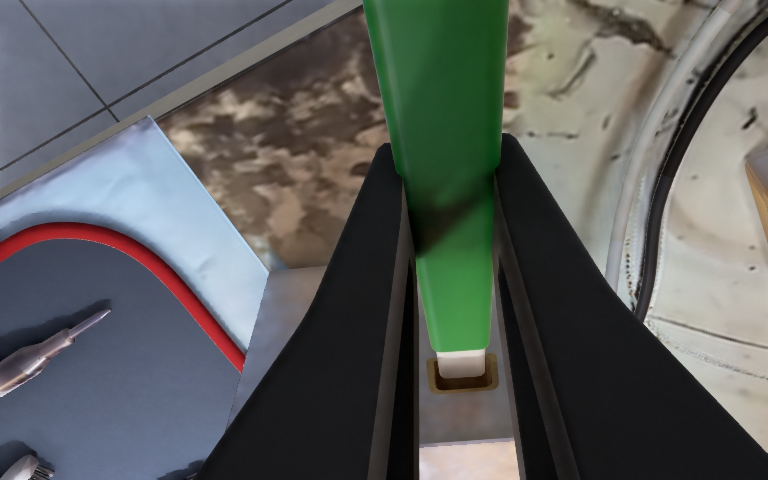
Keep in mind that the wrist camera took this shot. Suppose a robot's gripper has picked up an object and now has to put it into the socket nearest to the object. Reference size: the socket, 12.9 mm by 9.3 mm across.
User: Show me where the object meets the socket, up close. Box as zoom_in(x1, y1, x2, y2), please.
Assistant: zoom_in(350, 190, 590, 430)
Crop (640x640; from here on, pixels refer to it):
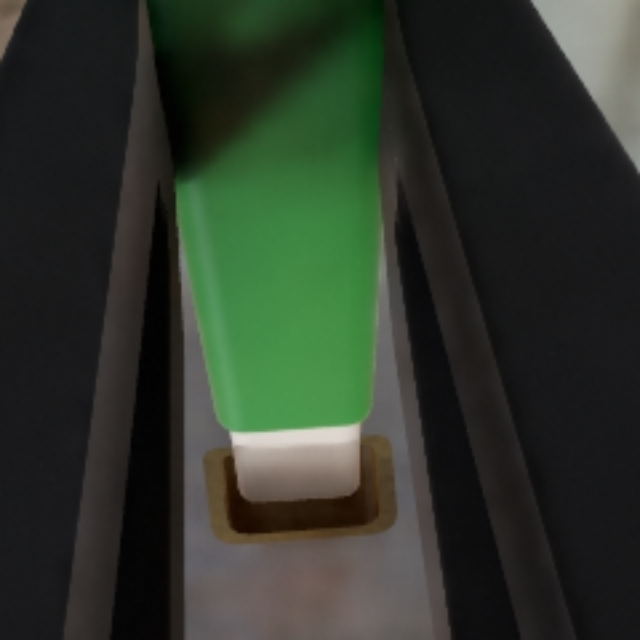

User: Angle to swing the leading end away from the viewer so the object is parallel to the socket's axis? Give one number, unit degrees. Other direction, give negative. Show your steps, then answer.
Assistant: If it were straight, the object would be seen about 47° from end-on
It's seen about 20° from end-on
Its tail end leans 47 - 20 = 27° toward the viewer, so its leading end points away from the viewer
So: -27

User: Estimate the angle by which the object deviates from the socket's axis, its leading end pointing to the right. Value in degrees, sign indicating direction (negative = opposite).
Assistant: 0
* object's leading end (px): x=297, y=463
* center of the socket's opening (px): x=300, y=489
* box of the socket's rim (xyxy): [220, 445, 379, 534]
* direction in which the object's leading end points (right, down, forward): [0.12, 0.50, 0.86]
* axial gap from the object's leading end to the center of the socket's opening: 2.8 mm
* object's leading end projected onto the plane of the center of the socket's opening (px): x=299, y=488
